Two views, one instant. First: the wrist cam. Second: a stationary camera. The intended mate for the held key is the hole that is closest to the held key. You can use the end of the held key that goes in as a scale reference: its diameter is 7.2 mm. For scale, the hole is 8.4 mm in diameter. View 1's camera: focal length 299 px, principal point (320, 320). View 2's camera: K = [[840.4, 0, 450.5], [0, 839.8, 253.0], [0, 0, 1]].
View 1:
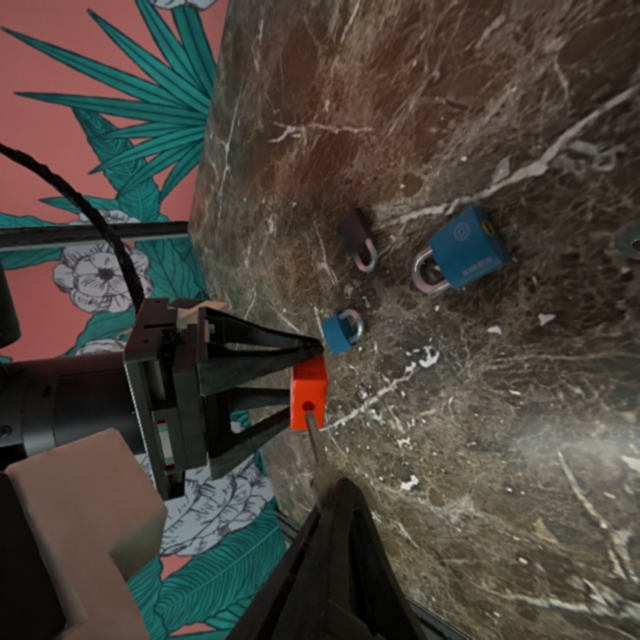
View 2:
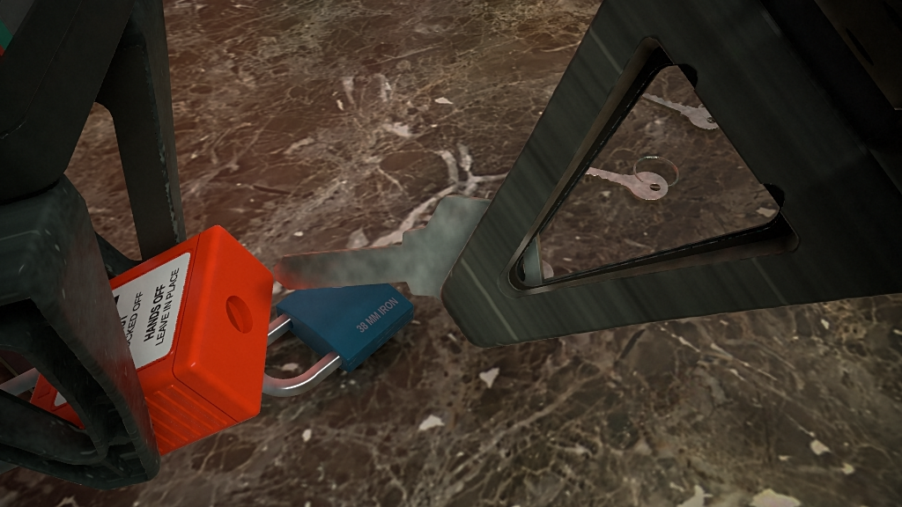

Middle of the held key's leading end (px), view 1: (308, 411)
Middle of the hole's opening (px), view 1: (308, 406)
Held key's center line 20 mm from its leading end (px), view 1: (317, 446)
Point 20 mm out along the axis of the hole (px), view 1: (311, 433)
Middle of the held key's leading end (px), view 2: (276, 273)
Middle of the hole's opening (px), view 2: (239, 314)
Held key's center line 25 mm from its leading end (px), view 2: (387, 263)
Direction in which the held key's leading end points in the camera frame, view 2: [-0.94, 0.08, 0.34]
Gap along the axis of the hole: 10 mm
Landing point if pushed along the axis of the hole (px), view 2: (238, 291)
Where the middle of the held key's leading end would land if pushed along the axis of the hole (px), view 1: (307, 399)
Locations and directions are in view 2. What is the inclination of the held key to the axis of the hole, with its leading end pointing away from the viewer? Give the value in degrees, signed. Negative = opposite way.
4
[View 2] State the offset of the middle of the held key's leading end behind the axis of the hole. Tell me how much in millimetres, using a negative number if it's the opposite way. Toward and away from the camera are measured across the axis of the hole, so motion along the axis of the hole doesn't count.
4
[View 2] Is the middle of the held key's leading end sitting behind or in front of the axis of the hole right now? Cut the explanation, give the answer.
Behind
